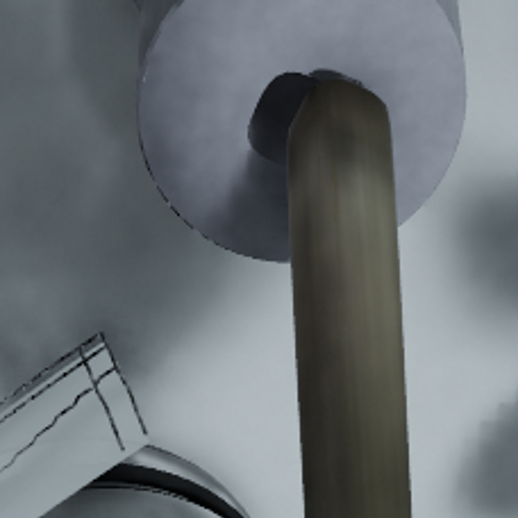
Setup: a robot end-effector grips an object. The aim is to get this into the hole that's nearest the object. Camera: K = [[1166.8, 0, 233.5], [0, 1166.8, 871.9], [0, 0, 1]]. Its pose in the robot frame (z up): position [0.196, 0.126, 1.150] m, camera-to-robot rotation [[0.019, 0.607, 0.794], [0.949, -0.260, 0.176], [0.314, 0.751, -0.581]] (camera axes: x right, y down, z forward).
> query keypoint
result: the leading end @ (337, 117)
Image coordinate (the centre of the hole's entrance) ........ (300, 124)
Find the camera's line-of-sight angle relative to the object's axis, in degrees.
37
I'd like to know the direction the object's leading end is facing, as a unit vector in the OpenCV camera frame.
[0.00, -0.94, 0.35]
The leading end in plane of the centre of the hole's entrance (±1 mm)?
No
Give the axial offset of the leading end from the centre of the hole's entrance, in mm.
4
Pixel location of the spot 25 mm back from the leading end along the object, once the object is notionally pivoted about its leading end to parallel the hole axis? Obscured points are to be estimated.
(342, 204)
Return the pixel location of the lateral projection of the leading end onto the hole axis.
(300, 137)
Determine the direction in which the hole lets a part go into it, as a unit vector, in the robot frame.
[-0.27, 0.31, -0.91]
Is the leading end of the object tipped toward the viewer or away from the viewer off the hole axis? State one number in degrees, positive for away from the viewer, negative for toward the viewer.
-1
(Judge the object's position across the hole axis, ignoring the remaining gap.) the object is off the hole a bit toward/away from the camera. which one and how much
toward, 3 mm
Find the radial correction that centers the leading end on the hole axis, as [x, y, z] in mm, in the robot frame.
[4.0, -6.7, -3.4]
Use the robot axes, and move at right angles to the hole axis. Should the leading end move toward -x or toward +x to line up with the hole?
+x
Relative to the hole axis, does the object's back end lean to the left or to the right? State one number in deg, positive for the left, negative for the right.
0
